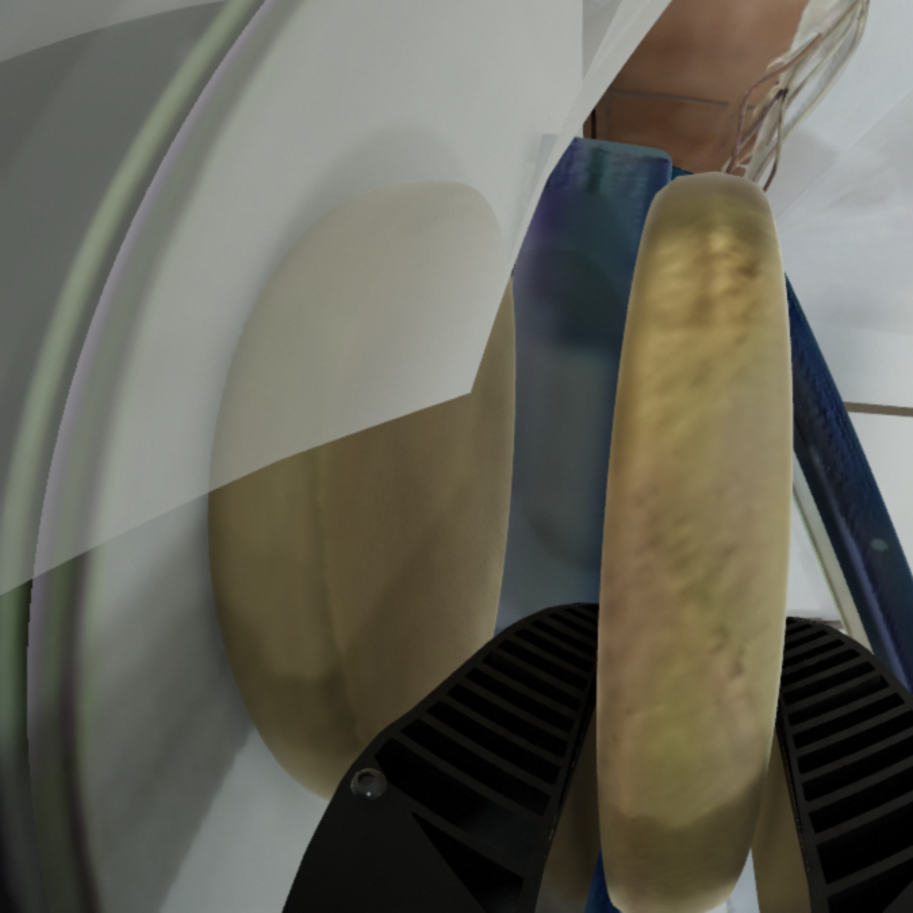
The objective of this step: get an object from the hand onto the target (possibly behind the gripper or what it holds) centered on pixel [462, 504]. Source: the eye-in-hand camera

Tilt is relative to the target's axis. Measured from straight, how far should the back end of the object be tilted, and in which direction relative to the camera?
6°, away from the camera
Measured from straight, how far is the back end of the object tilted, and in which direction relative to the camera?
6°, toward the camera
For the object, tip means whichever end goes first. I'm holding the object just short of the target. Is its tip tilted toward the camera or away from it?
Away from the camera.
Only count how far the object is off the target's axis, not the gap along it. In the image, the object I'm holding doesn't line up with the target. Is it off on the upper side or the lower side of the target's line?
lower
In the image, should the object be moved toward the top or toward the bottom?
Top
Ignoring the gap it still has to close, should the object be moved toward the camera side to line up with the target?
No
